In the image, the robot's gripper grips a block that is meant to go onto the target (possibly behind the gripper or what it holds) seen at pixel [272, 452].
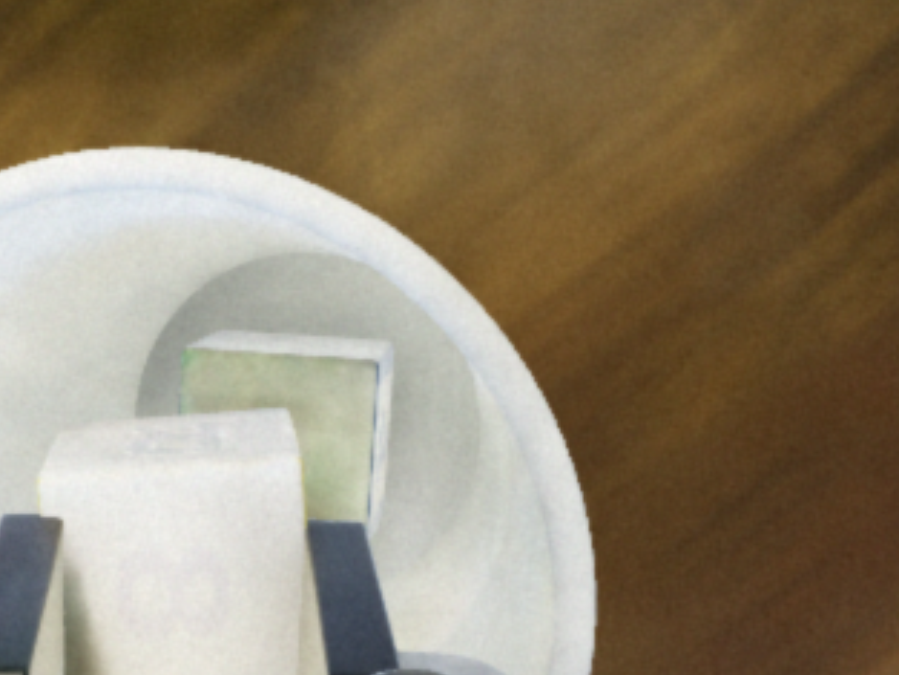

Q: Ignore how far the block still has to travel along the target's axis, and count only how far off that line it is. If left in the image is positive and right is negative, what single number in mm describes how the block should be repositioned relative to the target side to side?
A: -6.1 mm
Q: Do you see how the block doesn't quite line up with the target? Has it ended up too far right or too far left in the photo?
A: It's ended up too far left.
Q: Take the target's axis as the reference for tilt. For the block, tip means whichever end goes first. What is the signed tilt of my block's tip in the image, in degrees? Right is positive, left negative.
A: -12°
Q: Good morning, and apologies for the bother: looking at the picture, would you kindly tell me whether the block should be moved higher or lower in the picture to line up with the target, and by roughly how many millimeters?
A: Higher, by 3.7 mm
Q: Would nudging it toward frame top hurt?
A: No
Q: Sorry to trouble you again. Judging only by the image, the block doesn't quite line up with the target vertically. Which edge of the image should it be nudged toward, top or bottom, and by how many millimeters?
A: Top, 3.7 mm
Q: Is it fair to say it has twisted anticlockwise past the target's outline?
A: Yes
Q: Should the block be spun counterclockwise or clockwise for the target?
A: Clockwise
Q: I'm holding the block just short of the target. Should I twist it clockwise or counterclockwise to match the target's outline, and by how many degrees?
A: Clockwise, 7 degrees.
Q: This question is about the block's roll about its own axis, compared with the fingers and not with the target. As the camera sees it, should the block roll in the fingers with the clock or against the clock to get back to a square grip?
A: with the clock
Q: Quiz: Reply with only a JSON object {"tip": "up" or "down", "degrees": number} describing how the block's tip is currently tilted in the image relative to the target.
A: {"tip": "up", "degrees": 2}
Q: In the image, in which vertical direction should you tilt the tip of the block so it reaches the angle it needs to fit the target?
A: Down
